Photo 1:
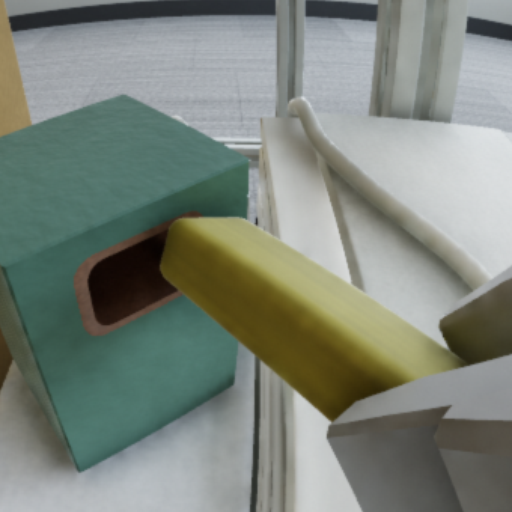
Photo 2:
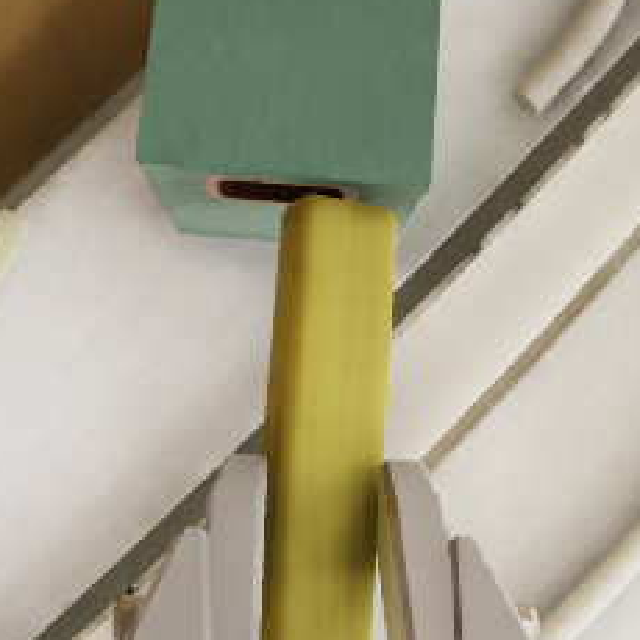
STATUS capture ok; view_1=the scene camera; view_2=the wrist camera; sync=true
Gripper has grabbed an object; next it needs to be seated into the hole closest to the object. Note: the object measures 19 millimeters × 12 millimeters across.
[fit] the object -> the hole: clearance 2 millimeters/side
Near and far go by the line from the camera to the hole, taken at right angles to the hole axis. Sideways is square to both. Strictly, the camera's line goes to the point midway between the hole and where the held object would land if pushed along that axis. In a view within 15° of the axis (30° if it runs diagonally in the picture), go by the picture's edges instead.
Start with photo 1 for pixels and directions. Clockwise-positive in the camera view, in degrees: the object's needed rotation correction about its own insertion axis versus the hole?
-23°
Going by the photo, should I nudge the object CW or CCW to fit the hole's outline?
Nudge it 23° CCW.
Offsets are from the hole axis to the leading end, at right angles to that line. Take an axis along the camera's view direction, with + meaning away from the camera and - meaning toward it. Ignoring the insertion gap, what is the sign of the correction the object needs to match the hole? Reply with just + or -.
-
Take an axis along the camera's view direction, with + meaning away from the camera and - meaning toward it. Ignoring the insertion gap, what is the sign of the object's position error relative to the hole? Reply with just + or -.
+
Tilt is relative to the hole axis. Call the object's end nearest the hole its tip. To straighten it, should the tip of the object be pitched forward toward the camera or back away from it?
The tip should be pitched forward toward the camera.
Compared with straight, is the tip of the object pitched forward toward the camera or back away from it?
The tip is pitched back away from the camera.
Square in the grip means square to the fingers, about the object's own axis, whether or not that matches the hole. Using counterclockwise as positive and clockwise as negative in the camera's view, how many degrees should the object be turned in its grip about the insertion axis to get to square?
+21°
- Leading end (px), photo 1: (198, 242)
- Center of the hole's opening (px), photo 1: (146, 275)
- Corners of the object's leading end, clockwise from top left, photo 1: (166, 214), (240, 214), (225, 266), (152, 272)
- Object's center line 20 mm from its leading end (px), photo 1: (273, 295)
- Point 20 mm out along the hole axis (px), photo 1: (212, 341)
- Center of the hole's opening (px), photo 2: (280, 193)
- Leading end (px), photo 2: (340, 205)
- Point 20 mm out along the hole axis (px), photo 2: (270, 303)
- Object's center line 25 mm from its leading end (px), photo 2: (330, 345)
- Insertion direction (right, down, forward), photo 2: [0.08, -0.96, 0.28]
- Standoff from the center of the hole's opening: 2 mm
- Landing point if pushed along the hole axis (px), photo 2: (341, 194)
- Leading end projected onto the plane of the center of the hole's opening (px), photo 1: (192, 237)
